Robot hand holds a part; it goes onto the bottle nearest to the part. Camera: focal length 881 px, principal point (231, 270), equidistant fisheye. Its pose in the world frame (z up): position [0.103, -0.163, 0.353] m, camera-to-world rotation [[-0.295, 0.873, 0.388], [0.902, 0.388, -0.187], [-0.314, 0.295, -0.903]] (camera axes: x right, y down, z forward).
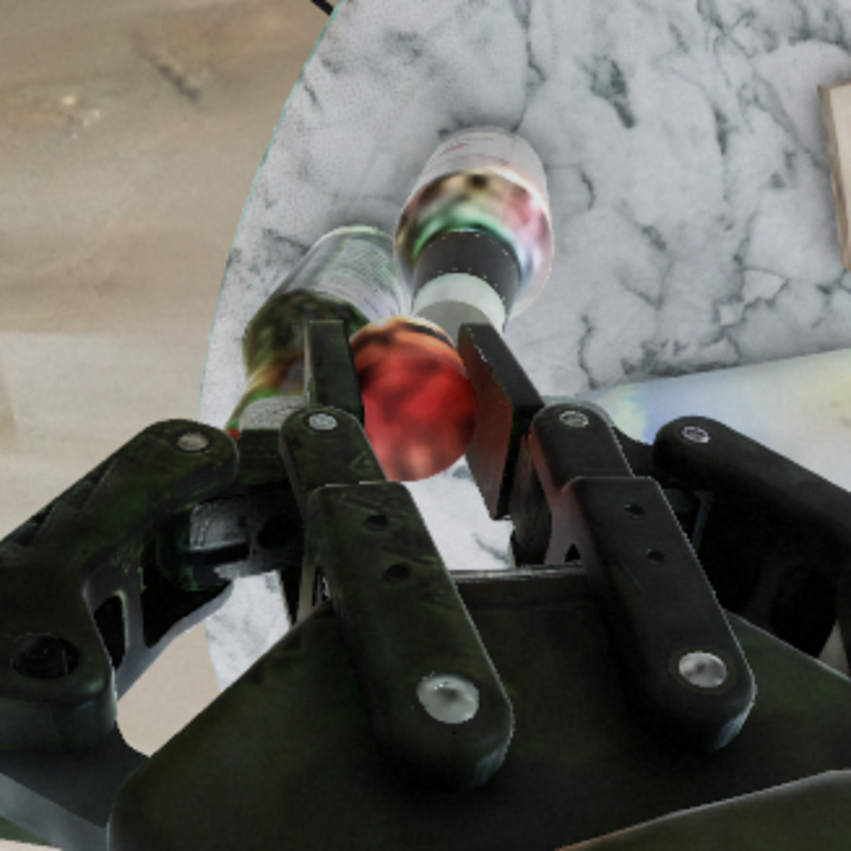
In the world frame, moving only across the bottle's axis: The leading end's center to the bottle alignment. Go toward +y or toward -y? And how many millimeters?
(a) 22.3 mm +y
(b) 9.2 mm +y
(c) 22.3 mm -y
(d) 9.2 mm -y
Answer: b
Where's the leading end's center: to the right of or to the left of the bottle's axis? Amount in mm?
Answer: 9.2 mm left
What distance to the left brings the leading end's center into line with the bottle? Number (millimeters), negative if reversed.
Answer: -9.2
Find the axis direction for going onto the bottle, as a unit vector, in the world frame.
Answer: [0.00, 0.00, -1.00]
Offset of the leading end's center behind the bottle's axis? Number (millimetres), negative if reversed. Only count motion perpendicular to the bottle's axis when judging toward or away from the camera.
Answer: -0.3
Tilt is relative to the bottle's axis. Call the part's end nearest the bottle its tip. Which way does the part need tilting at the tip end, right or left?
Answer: Right
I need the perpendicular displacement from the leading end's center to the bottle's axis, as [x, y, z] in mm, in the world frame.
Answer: [-0.9, 9.2, 0.0]
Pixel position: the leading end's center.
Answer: (397, 374)
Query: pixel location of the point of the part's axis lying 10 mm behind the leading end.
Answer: (405, 397)
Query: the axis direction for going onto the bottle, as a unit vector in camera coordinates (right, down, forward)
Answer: [0.31, -0.29, 0.90]
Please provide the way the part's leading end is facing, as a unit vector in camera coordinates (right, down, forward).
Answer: [0.02, -0.31, 0.95]
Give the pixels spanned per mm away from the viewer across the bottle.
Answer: 4.3
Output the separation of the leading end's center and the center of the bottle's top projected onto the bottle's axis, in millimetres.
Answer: 21.9
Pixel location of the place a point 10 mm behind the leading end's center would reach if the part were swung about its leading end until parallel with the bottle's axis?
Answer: (389, 396)
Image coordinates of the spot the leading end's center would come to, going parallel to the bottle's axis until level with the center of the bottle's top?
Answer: (411, 333)
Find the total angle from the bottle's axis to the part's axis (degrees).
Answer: 17
